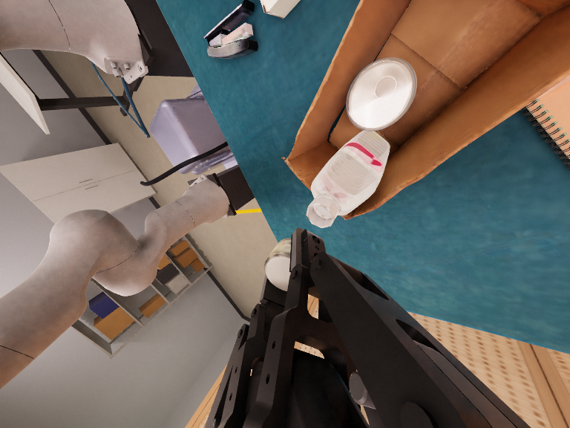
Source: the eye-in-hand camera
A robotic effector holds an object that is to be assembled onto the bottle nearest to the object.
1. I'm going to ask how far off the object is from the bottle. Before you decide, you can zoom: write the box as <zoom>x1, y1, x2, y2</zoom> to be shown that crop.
<zoom>260, 170, 370, 280</zoom>
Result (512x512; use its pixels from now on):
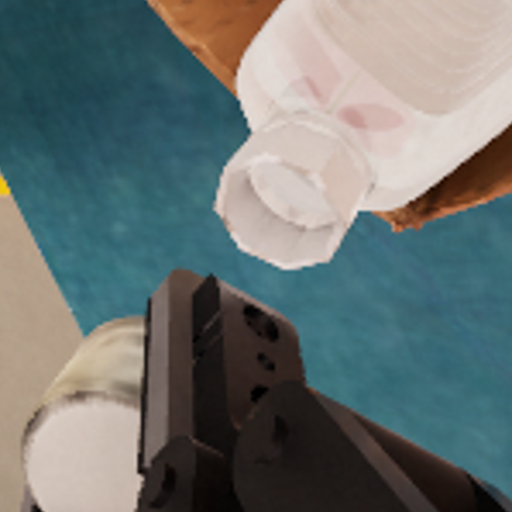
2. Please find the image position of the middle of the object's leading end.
(156, 401)
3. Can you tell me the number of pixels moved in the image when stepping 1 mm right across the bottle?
5.3
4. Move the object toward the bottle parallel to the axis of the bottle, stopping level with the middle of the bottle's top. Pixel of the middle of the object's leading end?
(251, 264)
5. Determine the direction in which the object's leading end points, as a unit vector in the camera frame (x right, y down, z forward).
[0.35, -0.34, 0.87]
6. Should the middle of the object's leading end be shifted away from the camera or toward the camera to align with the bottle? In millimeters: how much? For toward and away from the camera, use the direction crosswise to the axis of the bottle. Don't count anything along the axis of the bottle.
Toward, 15 mm
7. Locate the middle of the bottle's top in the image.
(275, 213)
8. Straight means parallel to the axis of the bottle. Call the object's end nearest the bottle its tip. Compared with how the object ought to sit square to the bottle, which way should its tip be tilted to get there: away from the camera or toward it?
Toward it
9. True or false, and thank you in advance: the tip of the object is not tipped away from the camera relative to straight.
False
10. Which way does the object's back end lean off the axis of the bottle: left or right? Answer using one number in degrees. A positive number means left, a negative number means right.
-3.8
